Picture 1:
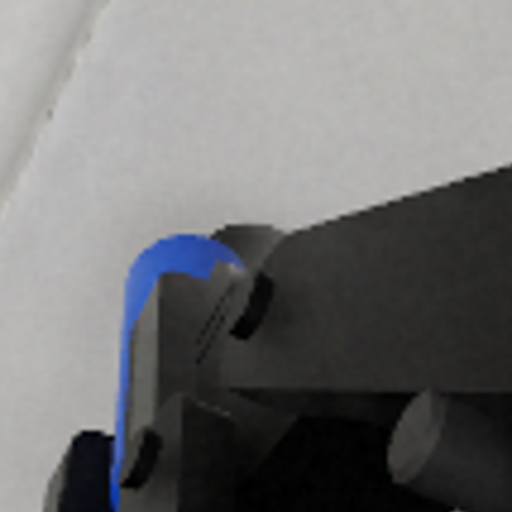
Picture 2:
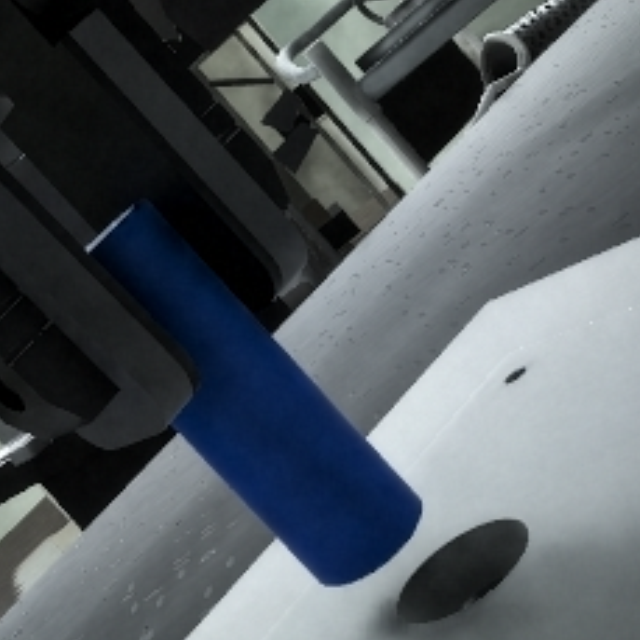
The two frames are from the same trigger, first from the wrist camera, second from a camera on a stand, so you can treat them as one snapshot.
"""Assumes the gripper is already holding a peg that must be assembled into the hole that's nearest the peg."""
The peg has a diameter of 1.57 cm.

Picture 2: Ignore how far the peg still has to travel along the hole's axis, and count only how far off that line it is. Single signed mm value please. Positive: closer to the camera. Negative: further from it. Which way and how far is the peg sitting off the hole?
-5.8

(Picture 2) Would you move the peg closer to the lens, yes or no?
Yes

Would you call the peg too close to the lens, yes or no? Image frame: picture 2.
No

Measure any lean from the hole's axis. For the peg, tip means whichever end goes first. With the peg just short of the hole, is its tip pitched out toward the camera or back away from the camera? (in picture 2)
Back away from the camera

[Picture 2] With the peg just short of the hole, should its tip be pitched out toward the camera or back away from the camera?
Out toward the camera

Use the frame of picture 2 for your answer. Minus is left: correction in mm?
5.7 mm

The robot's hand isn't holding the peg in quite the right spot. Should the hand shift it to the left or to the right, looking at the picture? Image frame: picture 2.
It should shift it to the right.

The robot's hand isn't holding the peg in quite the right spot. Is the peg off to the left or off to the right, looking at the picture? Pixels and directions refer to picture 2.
It's off to the left.
